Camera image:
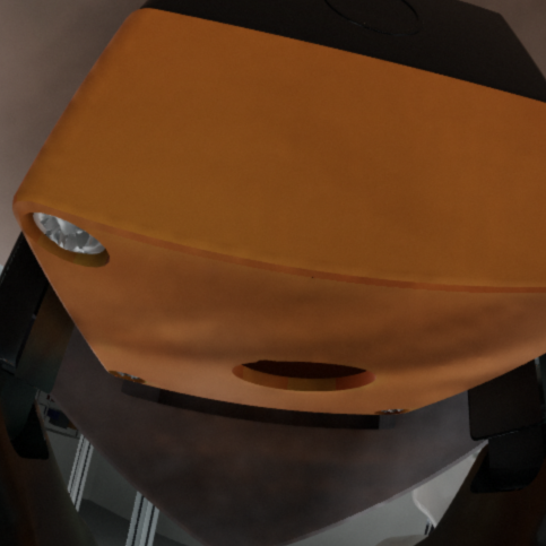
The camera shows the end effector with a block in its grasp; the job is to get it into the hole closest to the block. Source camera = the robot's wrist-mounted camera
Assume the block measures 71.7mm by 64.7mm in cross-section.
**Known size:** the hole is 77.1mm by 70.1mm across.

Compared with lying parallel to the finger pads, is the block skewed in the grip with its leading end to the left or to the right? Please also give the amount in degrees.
0 degrees
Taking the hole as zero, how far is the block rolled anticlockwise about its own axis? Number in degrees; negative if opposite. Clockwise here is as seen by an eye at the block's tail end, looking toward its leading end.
1
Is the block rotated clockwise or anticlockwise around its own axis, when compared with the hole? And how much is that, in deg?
Anticlockwise, 1 degree
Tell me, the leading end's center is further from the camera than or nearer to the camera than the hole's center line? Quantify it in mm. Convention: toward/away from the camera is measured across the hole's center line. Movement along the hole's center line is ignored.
Nearer, 1 mm
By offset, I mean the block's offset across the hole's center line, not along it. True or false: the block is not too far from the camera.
True
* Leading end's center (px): [274, 290]
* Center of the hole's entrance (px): [268, 307]
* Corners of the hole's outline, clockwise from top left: [174, 200], [396, 213], [396, 429], [119, 392]
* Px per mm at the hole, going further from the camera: 3.1
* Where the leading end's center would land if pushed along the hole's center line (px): [278, 308]
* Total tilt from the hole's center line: 16 degrees
